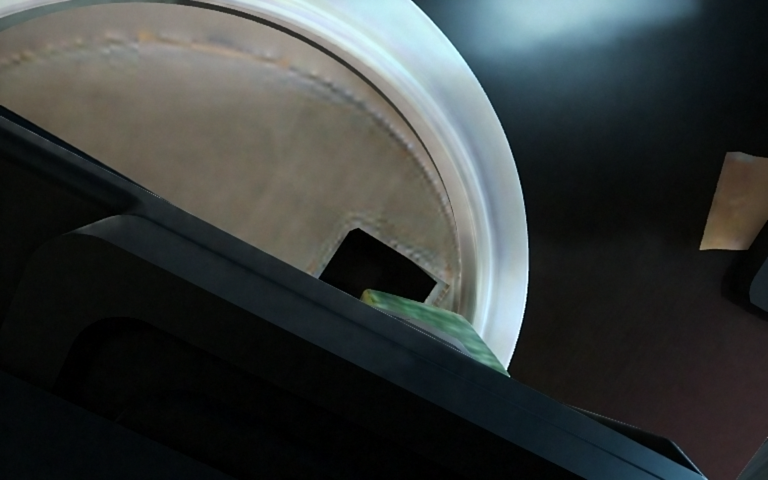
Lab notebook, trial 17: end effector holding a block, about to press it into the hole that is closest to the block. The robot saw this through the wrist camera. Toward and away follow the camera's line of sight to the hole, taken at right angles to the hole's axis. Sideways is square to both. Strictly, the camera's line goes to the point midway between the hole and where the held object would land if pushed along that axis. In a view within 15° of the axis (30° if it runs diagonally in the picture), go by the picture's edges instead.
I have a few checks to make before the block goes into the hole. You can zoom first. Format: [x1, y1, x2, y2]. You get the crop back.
[200, 170, 510, 480]
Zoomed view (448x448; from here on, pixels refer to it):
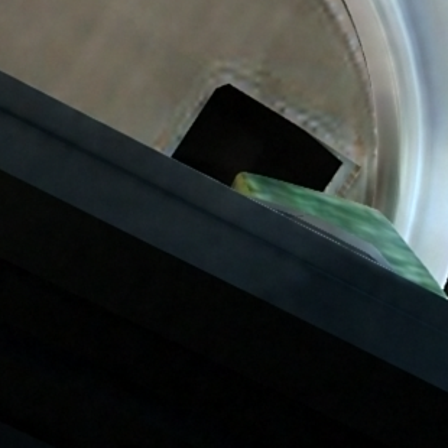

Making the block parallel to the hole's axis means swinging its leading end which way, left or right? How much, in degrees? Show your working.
Leading end at (278, 258)
10 mm back along its center line: (294, 290)
If it were straight, that would be at (297, 288)
The difference has a component of 3.5 px left
At about 5.94 px/mm, that's 3.5 / 5.94 = 0.6 mm
Its rear end leans asin(0.6 / 10) = 3° that way, so its leading end points right
Answer: 3° left

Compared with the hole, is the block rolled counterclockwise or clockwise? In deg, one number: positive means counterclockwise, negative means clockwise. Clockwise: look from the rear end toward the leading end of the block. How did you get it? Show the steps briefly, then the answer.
Across its leading end, its midline runs from (247, 326) to (311, 187)
Matched to the hole, that would run from (232, 321) to (327, 193)
So it's rolled about 13° counterclockwise
Answer: 13

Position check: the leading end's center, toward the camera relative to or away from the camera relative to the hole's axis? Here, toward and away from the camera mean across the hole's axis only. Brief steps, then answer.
Leading end at (278, 258), hole at (241, 204)
Gap along the axis ≈ 8.5 mm
Pushed straight in, it lands at (264, 235)
Its miss has a component of 38.7 px away from the camera
Scale that way ≈ 4.51 px/mm
Offset = 38.7 / 4.51 = 8.6 mm
Answer: Away
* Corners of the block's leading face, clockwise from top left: (236, 165), (381, 207), (316, 340), (173, 311)
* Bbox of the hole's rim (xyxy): [108, 78, 364, 315]
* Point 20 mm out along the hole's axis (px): (275, 259)
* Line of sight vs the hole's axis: 31°
